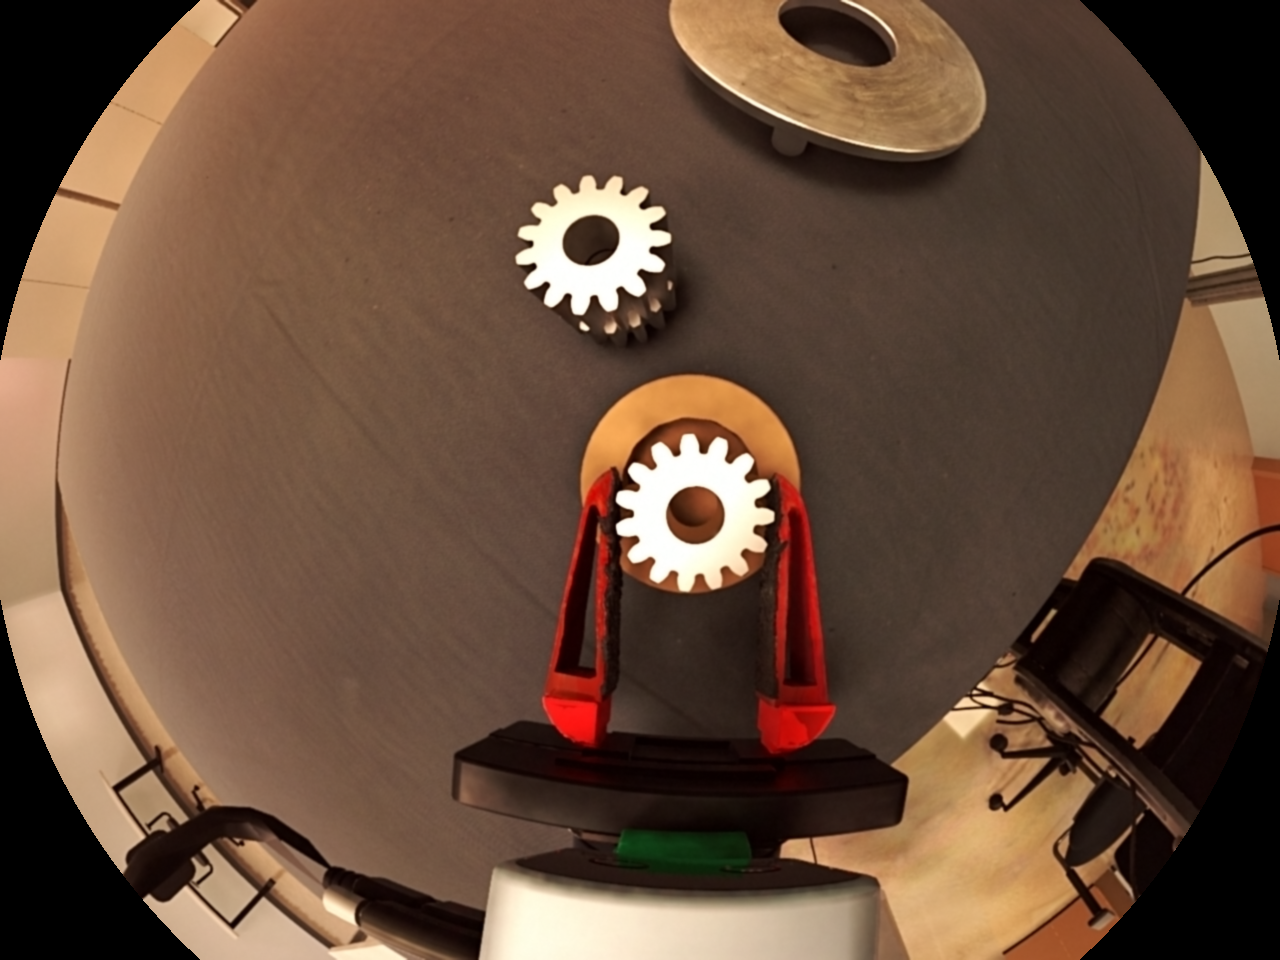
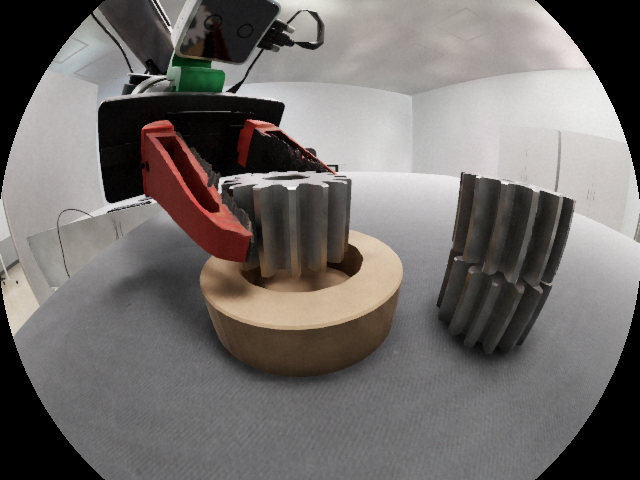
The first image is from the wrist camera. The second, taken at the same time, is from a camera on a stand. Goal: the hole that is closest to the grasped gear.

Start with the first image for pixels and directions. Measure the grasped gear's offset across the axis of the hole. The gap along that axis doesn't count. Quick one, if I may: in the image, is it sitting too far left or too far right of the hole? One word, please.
right
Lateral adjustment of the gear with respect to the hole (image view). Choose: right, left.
Left
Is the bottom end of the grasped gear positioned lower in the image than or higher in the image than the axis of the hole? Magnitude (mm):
Lower, 5 mm
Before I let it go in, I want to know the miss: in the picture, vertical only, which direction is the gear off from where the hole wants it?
Down
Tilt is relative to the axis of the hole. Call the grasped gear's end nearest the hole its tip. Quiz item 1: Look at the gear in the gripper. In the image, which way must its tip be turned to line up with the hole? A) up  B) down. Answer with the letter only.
A
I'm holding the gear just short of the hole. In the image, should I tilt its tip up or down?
Up
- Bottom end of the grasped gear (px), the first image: (693, 503)
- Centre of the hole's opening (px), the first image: (690, 487)
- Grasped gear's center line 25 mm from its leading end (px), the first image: (695, 515)
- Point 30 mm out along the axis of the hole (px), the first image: (692, 502)
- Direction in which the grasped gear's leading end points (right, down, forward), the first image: [0.10, -0.08, 0.99]
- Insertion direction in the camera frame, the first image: [0.10, -0.11, 0.99]
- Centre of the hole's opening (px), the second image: (300, 256)
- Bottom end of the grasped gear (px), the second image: (288, 247)
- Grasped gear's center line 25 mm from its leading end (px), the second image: (286, 177)
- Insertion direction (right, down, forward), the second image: [0.02, 0.93, 0.37]
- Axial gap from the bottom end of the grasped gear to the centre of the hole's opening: 3 mm
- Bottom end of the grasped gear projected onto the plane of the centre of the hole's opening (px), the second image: (289, 254)
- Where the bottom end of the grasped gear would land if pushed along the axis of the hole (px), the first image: (693, 501)
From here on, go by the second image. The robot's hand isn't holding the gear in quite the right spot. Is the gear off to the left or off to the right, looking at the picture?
It's off to the left.
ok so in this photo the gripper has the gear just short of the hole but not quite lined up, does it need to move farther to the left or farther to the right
farther to the right
